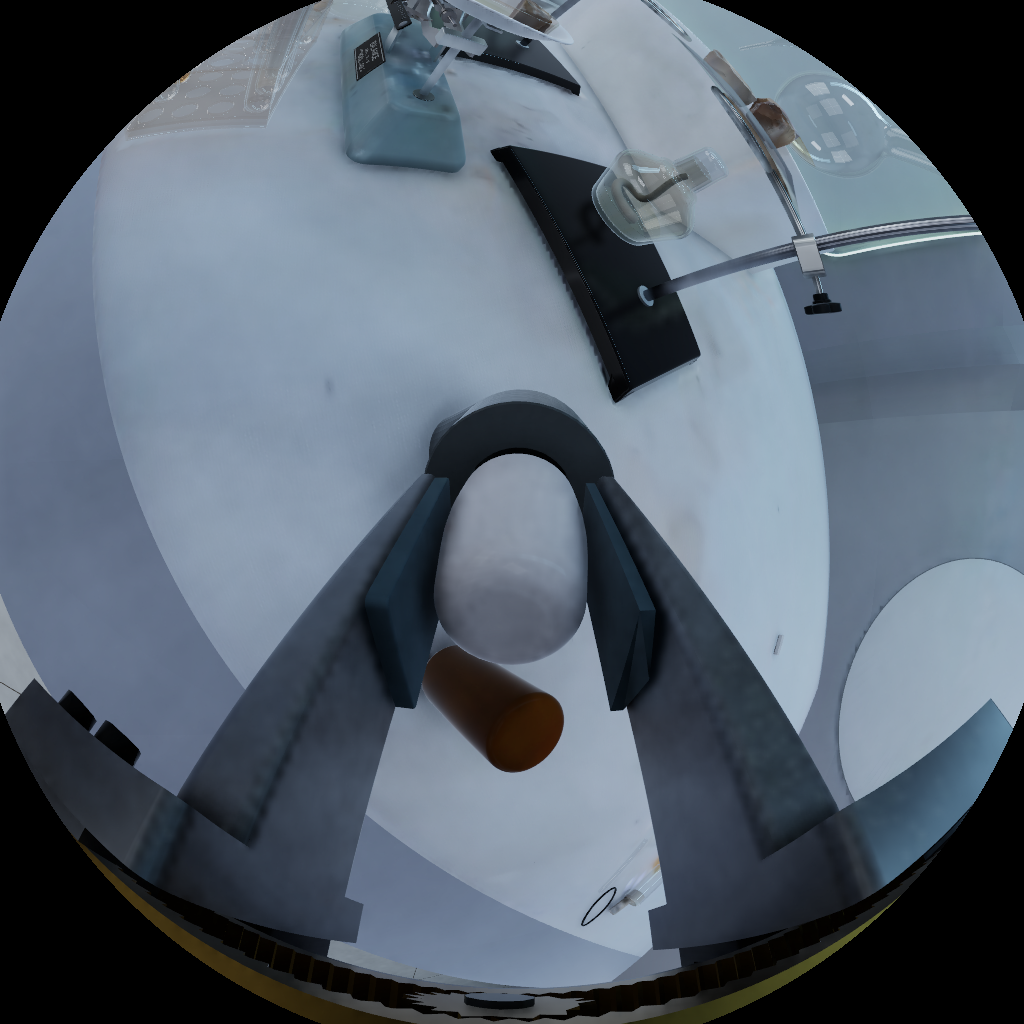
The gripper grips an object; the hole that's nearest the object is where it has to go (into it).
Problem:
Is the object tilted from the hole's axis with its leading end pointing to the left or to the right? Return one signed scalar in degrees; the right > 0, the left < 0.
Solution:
1
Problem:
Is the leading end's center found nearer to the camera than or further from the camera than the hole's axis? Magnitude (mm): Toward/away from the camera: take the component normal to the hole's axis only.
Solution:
nearer, 2.2 mm
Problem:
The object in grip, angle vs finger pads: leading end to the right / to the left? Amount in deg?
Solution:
right, 1 degree
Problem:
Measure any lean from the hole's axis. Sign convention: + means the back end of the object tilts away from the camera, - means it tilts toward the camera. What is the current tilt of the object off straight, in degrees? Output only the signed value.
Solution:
-2
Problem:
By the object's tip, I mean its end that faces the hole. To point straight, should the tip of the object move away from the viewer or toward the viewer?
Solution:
toward
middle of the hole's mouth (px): [518, 500]
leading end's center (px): [517, 510]
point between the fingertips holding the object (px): [515, 522]
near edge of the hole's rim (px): [521, 447]
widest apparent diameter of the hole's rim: 109 px
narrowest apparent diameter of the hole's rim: 100 px
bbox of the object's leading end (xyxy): [459, 453, 576, 562]
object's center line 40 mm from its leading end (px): [509, 606]
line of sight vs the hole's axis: 22 degrees
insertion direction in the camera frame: [0.04, -0.40, 0.92]
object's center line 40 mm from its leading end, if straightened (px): [512, 612]
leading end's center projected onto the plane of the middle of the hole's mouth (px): [518, 493]
